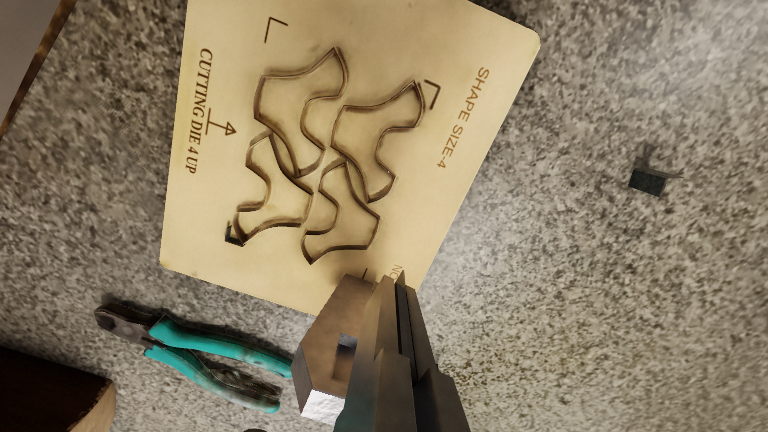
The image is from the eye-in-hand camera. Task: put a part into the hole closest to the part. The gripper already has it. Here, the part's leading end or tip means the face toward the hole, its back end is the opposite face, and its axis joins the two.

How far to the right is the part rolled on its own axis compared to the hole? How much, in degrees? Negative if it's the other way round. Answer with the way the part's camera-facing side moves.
-6
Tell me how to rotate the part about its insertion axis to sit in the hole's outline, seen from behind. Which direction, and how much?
Counterclockwise, 6 degrees
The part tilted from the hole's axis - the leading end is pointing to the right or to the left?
Left
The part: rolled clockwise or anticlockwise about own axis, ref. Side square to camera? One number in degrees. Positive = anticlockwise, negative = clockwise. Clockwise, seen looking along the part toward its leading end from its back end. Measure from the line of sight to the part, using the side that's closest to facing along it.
+10
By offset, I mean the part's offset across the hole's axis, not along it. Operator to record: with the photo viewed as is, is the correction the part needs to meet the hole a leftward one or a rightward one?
Leftward
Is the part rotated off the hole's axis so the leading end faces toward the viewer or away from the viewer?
Toward
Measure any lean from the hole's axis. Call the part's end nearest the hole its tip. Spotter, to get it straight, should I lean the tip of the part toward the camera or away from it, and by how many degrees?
Away from the camera, 12°
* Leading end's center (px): x=381, y=298
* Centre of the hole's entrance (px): x=347, y=357
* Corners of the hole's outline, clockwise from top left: x=340, y=332, x=361, y=339, x=354, y=386, x=329, y=378
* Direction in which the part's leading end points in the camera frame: [-0.49, 0.86, 0.15]
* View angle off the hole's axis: 44 degrees
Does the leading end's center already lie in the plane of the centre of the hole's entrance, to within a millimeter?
No
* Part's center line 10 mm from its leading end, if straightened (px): x=390, y=279
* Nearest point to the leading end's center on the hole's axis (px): x=375, y=295
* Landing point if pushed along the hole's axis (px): x=351, y=360
